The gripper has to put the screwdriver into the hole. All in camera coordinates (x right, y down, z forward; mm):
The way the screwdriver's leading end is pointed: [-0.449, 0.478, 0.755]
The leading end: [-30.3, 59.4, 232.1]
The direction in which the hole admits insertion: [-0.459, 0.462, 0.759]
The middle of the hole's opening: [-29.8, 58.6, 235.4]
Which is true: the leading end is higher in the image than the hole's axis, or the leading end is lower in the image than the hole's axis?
Lower
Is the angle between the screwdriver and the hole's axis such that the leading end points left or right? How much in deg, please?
1° right
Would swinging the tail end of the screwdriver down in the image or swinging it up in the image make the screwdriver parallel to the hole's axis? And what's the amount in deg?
1° down
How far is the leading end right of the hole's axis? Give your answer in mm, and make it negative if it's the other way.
-1.5
